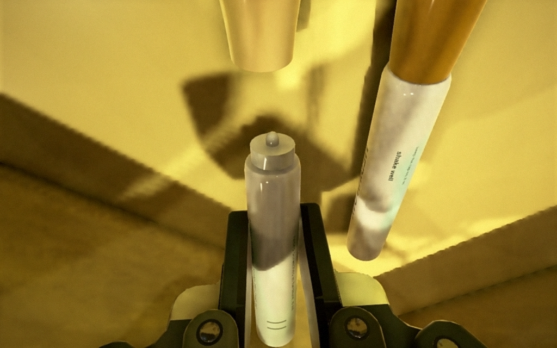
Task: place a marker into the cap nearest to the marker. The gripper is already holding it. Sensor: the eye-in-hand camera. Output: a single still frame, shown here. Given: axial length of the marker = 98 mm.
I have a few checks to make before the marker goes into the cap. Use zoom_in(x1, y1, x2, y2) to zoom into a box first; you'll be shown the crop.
zoom_in(140, 0, 420, 280)
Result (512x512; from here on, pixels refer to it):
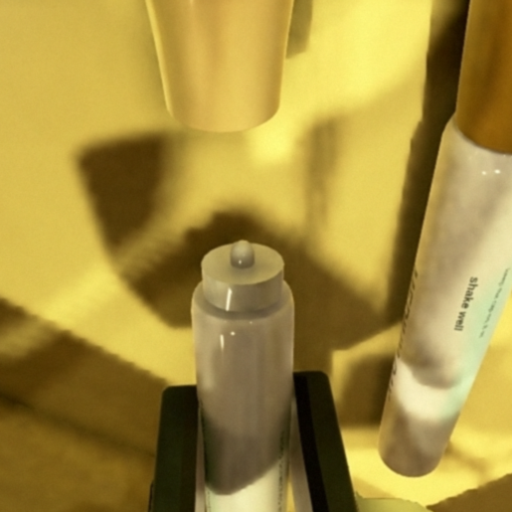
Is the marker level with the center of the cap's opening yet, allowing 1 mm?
no
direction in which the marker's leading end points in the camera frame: [-0.01, -0.81, -0.58]
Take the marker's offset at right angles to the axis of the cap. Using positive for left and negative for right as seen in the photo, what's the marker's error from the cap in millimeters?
-2 mm
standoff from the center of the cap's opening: 19 mm
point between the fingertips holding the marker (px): (244, 413)
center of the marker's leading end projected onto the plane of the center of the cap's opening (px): (240, 125)
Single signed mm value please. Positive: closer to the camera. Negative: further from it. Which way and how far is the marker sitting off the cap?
5
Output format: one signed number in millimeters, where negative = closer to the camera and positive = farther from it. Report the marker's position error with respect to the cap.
-5
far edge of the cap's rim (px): (223, 78)
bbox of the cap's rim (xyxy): [172, 78, 274, 130]
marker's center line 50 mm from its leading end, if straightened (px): (243, 421)
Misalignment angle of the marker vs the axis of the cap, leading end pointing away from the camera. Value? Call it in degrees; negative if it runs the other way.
13
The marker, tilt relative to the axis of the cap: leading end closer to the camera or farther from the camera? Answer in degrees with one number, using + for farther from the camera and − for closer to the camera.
13
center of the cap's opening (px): (223, 103)
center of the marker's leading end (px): (241, 241)
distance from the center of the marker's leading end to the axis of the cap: 6 mm
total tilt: 13°
